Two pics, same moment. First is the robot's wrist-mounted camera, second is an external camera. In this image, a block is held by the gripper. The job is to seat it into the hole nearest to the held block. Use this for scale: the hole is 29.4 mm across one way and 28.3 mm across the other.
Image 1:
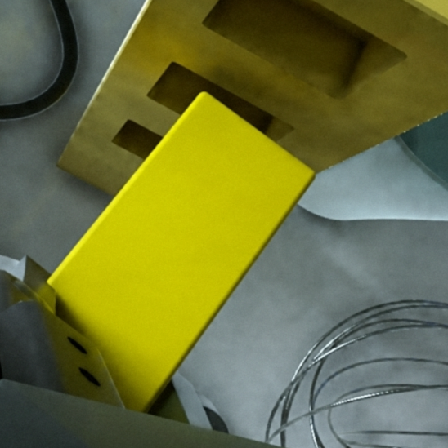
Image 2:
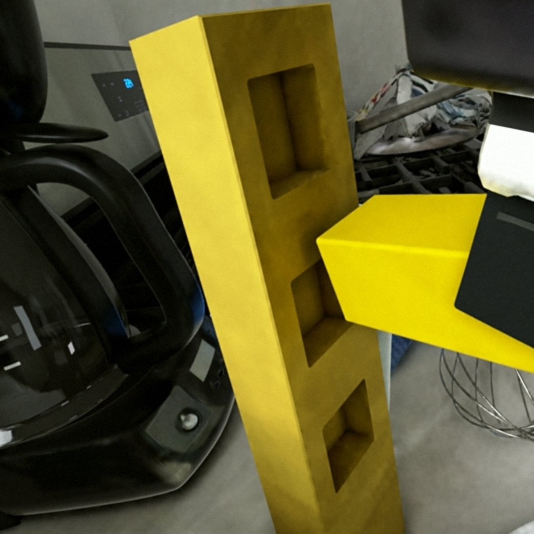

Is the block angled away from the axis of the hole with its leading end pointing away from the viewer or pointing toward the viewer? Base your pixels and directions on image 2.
away

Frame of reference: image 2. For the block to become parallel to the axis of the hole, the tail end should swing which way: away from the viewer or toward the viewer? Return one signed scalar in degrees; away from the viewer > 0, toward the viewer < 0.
12.5

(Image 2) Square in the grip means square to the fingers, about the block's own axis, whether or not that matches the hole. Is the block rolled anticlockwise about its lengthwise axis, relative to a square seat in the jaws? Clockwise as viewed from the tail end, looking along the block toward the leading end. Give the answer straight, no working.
yes

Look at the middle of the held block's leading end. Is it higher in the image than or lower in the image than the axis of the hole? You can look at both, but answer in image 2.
higher

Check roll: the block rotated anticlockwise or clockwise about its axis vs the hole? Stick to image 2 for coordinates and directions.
anticlockwise

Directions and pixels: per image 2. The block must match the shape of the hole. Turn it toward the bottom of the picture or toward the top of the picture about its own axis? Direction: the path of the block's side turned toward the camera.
up

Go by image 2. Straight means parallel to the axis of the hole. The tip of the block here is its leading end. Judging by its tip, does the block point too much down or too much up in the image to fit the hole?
up
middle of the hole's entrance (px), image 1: [216, 111]
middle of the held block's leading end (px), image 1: [246, 154]
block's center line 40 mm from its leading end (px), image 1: [124, 314]
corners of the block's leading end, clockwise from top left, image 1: [203, 87], [319, 172], [283, 214], [182, 139]
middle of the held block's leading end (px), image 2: [359, 257]
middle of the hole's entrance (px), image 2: [326, 303]
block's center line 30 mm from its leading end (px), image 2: [453, 269]
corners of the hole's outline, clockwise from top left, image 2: [289, 282], [342, 241], [355, 321], [308, 369]
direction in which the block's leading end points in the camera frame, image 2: [-0.59, -0.11, 0.80]
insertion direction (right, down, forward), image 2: [-0.76, -0.10, 0.65]
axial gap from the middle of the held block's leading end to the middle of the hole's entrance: 9.5 mm
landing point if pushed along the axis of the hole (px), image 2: [332, 254]
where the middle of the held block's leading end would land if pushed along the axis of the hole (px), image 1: [265, 114]
